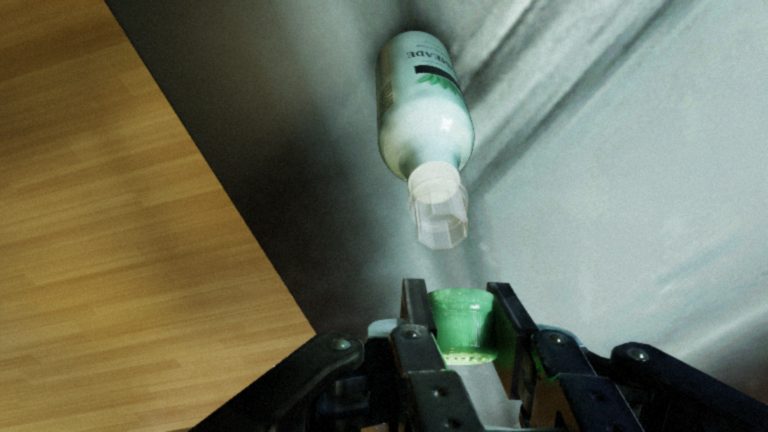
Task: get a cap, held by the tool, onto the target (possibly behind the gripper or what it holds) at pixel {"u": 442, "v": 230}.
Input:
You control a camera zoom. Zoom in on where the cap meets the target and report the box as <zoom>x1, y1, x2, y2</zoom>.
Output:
<zoom>330, 160, 550, 380</zoom>
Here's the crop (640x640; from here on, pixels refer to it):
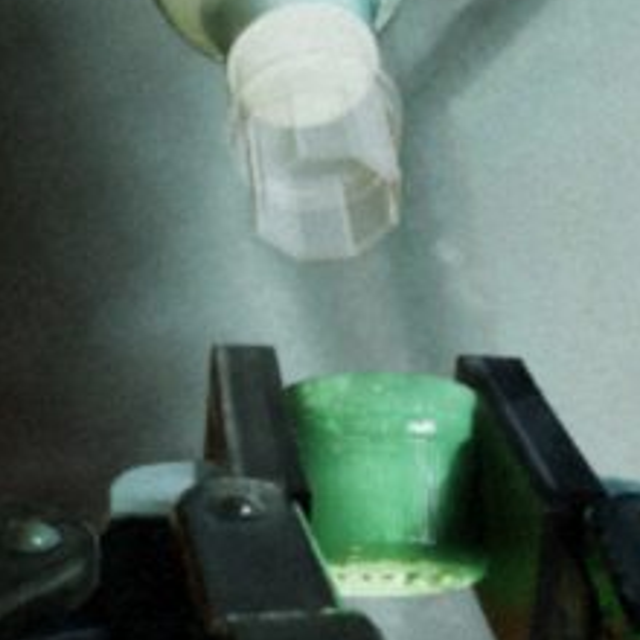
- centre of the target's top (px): (327, 206)
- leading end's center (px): (368, 404)
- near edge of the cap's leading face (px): (356, 371)
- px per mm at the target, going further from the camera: 5.5
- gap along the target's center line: 34 mm
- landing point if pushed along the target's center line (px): (331, 206)
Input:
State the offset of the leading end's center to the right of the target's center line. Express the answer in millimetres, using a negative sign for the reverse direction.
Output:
1
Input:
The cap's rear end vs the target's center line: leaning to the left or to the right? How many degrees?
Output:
left, 7°
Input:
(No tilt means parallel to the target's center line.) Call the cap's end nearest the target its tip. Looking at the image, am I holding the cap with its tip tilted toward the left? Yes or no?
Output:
No
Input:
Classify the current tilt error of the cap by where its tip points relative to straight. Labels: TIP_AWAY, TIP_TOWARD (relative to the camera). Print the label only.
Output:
TIP_TOWARD
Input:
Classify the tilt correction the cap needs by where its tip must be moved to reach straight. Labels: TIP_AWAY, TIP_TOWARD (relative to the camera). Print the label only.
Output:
TIP_AWAY
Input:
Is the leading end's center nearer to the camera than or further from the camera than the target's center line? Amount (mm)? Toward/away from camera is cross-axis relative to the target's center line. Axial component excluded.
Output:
0 mm
